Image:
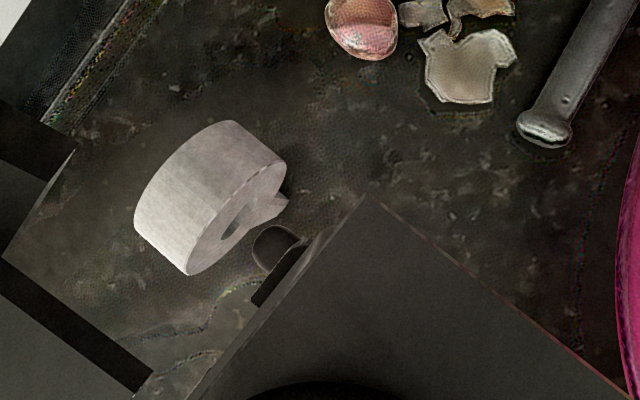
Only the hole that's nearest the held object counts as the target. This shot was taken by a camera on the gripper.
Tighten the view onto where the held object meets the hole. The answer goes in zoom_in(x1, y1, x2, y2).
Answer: zoom_in(220, 180, 330, 290)
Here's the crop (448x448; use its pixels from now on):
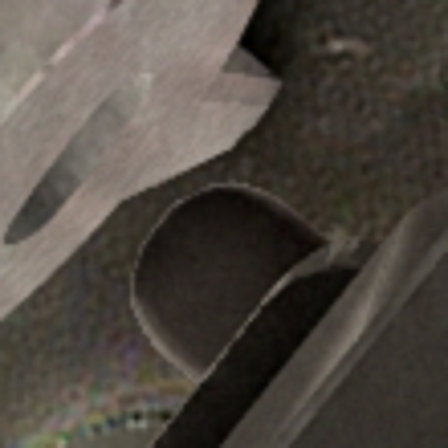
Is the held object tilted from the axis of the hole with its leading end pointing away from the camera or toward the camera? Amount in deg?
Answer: 1 deg away
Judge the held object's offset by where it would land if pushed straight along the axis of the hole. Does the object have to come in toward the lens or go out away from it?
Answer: in
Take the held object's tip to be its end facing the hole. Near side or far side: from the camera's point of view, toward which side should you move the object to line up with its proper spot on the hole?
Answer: Near side
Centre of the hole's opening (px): (78, 159)
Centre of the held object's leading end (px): (162, 224)
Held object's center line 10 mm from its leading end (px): (237, 289)
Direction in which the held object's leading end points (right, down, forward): [-0.76, -0.63, 0.14]
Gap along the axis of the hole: 9.7 mm
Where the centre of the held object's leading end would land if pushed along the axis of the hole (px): (89, 163)
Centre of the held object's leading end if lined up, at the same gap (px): (153, 222)
